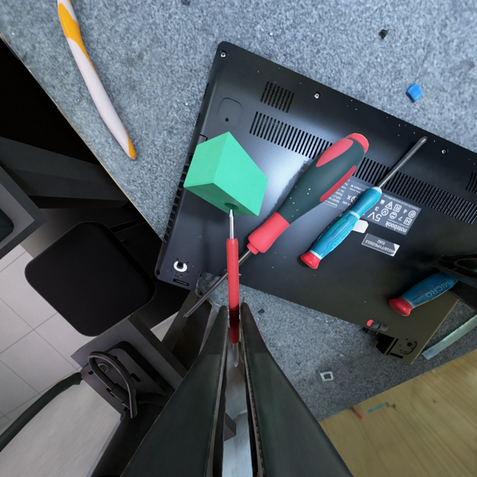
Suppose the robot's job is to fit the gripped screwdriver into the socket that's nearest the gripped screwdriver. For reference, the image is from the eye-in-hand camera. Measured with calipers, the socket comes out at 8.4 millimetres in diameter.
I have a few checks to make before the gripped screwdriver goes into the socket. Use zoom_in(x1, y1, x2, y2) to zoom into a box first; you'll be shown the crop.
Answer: zoom_in(170, 180, 270, 280)
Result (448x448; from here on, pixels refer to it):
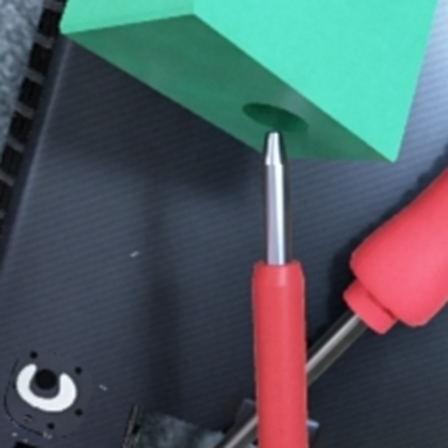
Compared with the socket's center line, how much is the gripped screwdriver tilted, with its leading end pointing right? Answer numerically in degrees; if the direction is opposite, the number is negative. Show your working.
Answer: Leading end at [273, 131]
30 mm back along its center line: [280, 363]
If it were straight, that would be at [205, 366]
The difference has a component of 74.5 px right
At about 7.96 px/mm, that's 74.5 / 7.96 = 9.4 mm
Its tail end leans asin(9.4 / 30) = 18° that way, so its leading end points left
=> -18
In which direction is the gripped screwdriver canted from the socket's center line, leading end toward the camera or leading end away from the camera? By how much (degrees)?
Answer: Toward, 16°
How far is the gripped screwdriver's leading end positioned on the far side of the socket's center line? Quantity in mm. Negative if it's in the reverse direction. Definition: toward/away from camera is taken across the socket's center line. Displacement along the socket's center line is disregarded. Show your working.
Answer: Leading end at [273, 131], socket at [275, 118]
Gap along the axis ≈ 0.6 mm
Pushed straight in, it lands at [275, 127]
Its miss has a component of 8.6 px away from the camera
Scale that way ≈ 2.49 px/mm
Offset = 8.6 / 2.49 = 3.5 mm
=> 3.5
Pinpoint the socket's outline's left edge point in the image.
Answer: [241, 107]
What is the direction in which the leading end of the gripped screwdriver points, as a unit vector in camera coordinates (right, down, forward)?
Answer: [-0.02, -0.99, -0.17]
